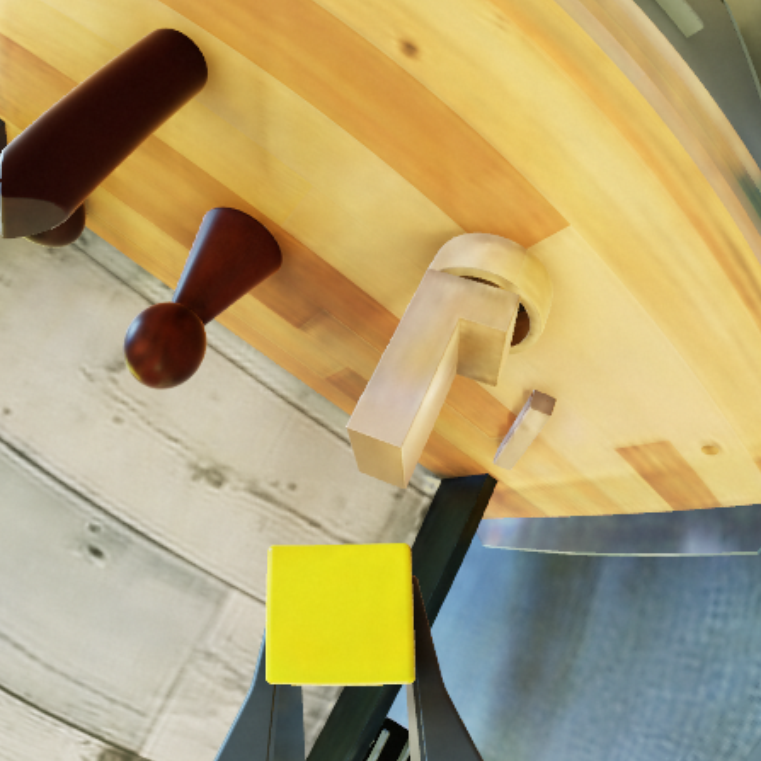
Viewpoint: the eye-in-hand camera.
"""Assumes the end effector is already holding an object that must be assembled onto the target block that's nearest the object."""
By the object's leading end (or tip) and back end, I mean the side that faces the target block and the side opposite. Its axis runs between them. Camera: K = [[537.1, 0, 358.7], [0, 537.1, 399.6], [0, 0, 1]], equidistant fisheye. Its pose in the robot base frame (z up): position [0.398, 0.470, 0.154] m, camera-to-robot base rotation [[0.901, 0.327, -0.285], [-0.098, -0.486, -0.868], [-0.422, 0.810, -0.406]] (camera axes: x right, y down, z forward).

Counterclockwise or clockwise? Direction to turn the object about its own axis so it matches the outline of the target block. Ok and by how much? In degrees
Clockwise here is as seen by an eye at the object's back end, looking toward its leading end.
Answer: counterclockwise, 5.3°

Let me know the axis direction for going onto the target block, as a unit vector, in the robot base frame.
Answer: [0.00, 0.00, -1.00]

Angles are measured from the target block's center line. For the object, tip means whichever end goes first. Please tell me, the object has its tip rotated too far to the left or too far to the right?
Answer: Too far to the left.

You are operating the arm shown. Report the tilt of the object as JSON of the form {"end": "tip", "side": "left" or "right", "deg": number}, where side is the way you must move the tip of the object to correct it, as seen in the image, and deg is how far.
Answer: {"end": "tip", "side": "right", "deg": 25.9}

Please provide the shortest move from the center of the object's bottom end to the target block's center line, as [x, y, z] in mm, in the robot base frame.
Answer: [-4.3, 0.8, 0.0]

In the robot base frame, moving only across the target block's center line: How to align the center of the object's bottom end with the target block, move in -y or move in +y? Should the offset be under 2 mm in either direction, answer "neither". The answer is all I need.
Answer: neither

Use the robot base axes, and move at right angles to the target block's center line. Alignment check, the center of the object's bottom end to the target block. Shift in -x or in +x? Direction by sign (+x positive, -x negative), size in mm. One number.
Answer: -4.3

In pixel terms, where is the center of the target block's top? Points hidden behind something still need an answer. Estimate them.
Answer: (378,462)

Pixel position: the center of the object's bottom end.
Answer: (347,564)

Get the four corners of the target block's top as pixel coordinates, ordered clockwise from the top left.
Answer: (344,427), (402,448), (407,491), (358,472)

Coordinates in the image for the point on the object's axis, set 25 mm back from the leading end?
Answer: (348,662)

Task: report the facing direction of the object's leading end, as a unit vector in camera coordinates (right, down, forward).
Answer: [-0.02, -0.90, 0.43]

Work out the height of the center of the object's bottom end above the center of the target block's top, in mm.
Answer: 28.4 mm

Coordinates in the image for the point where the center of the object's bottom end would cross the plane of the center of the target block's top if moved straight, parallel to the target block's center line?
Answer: (393,468)
